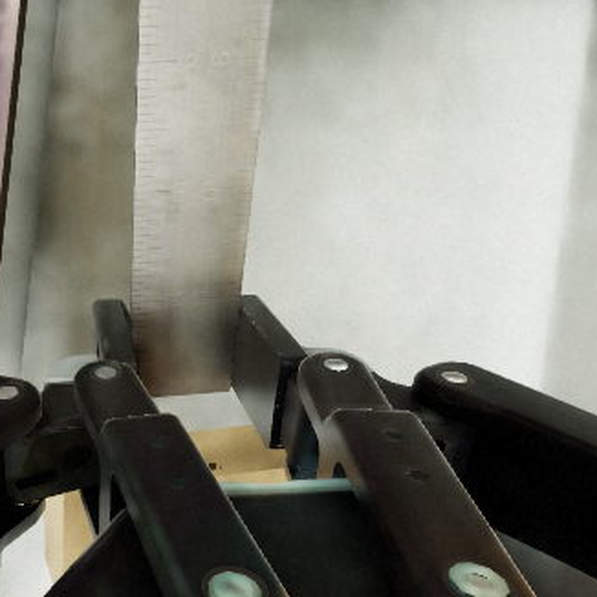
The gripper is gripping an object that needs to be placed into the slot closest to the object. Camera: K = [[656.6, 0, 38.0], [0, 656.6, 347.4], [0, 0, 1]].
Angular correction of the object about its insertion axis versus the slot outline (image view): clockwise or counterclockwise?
counterclockwise

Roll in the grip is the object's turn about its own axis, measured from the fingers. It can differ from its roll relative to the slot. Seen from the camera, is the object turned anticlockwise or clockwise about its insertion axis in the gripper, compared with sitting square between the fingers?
Anticlockwise

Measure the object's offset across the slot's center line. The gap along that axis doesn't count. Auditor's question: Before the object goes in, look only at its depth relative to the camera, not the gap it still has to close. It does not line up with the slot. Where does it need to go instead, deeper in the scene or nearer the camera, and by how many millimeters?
Deeper in the scene, 10.8 mm

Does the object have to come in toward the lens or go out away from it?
out

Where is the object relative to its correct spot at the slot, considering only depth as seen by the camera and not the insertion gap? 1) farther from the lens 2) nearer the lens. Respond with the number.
2

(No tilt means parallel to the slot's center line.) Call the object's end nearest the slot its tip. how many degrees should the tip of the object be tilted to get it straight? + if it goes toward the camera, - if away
+5°
